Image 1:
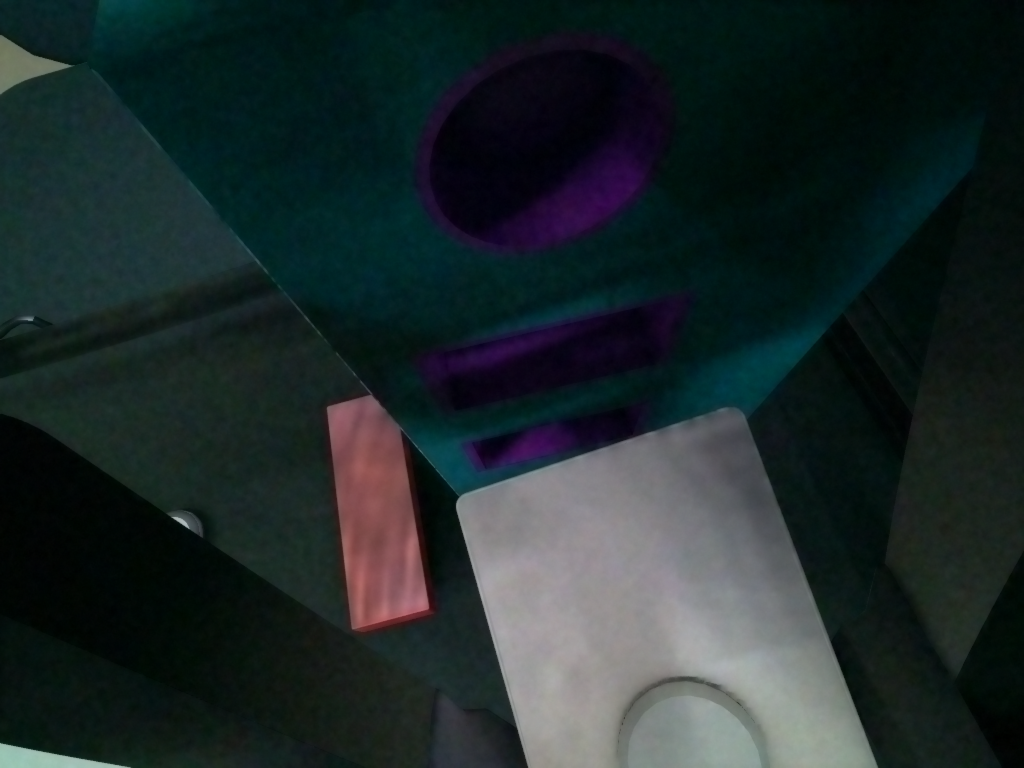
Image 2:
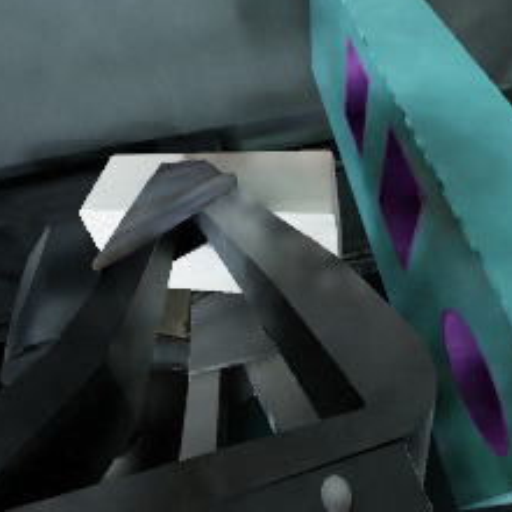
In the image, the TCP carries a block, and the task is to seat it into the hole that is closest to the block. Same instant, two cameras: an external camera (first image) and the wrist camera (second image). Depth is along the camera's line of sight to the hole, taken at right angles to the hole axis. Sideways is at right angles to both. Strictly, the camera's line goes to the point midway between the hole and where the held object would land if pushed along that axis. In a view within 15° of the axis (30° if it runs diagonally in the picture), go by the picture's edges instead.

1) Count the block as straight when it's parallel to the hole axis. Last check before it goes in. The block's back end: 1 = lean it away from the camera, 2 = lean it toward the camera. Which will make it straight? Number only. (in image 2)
2
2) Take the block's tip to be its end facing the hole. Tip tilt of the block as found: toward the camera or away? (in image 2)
As found, the tip is tilted 9° toward the camera.
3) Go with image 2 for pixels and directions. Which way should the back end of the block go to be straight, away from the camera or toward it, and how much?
Toward the camera, 9 degrees.
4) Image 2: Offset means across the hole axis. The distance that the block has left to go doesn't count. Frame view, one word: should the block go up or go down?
up
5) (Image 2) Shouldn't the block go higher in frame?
Yes
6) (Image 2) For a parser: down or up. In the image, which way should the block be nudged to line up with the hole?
up
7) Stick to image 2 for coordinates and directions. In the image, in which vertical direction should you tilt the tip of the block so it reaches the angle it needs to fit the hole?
Up
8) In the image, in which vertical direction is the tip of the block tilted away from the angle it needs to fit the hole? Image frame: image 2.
Down
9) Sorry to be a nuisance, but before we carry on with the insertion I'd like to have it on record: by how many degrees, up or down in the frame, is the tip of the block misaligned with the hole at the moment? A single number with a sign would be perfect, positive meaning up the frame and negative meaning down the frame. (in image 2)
-10°
